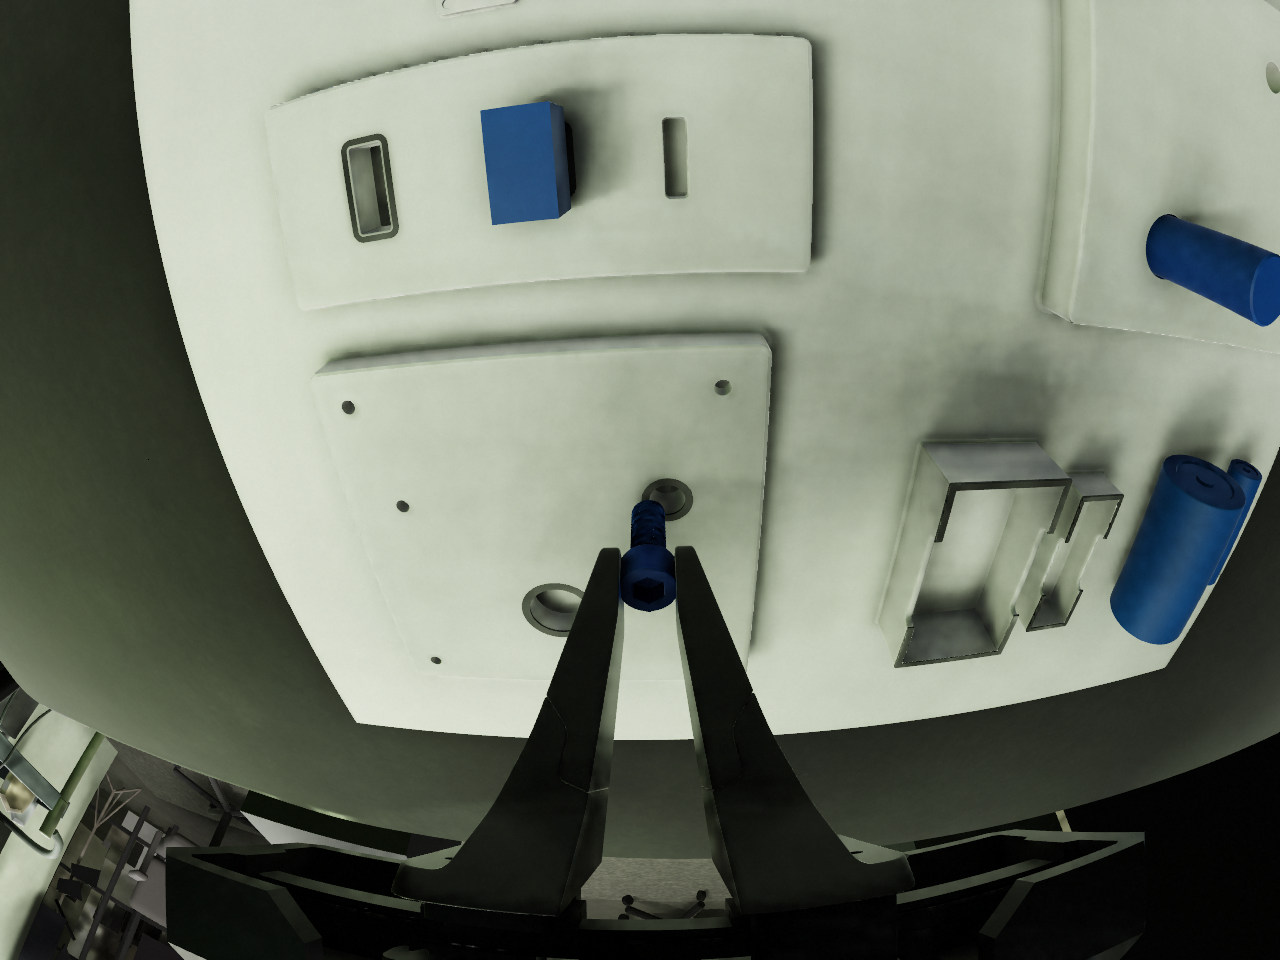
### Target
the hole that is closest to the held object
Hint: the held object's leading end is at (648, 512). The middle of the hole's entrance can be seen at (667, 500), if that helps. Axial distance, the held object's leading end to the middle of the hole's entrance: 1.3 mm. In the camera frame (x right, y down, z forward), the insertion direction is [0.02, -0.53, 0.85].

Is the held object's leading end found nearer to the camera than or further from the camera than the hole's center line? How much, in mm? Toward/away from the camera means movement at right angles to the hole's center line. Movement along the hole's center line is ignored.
Further, 2.6 mm
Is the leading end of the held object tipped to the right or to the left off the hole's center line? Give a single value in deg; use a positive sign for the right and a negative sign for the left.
-1
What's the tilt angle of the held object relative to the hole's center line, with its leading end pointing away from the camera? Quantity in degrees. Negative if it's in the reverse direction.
0
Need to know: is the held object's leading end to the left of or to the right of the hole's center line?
Left
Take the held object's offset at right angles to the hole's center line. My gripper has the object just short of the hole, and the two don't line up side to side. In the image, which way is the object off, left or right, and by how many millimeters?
Left, 4.7 mm
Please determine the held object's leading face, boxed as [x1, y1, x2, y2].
[631, 498, 664, 525]
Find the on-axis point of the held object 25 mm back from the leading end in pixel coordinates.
(648, 580)
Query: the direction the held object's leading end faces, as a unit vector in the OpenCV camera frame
[0.01, -0.53, 0.85]
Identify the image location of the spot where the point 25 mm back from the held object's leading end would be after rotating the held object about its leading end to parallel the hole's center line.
(646, 579)
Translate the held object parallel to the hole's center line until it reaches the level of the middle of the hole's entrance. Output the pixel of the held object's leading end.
(648, 509)
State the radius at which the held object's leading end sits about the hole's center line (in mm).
5.4 mm
